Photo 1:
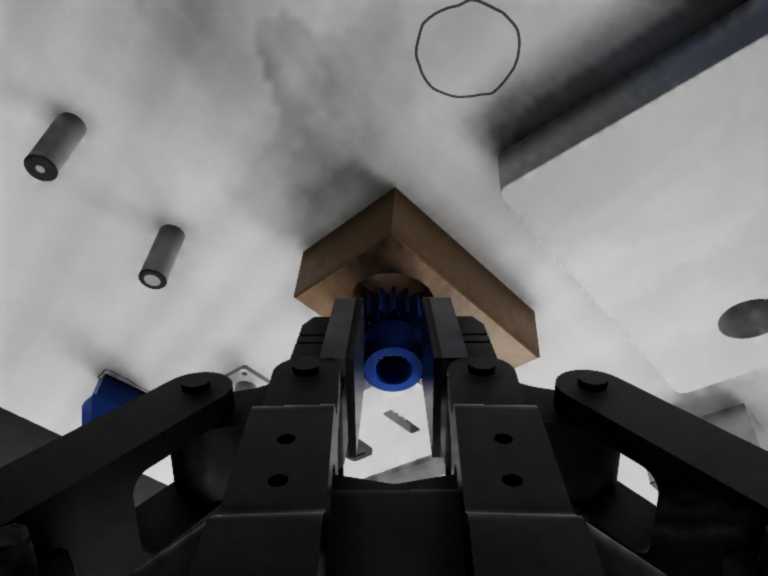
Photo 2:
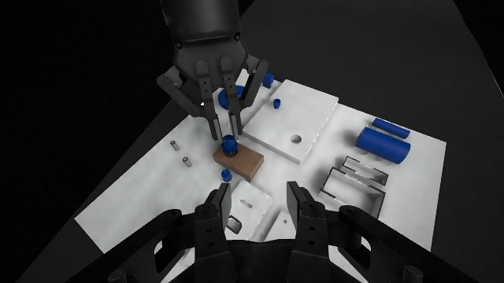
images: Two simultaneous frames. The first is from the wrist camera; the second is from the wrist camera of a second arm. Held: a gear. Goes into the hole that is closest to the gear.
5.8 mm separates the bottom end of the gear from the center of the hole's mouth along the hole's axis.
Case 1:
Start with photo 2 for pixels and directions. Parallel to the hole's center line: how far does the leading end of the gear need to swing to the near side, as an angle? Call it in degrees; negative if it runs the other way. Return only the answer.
-13

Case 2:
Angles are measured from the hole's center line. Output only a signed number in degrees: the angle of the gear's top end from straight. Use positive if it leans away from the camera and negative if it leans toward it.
13
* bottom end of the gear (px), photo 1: (391,319)
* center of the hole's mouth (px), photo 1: (392,302)
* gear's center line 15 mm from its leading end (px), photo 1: (392,355)
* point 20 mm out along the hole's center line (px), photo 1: (387,360)
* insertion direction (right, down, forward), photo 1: [0.07, -0.73, 0.68]
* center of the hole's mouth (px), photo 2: (230,150)
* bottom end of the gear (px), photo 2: (230,148)
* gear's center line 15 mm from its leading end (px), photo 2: (228,140)
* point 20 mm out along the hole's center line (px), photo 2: (228,142)
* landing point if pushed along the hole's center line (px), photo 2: (230,150)
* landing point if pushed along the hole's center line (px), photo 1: (393,303)

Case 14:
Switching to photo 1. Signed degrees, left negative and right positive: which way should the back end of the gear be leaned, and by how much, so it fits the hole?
-4°
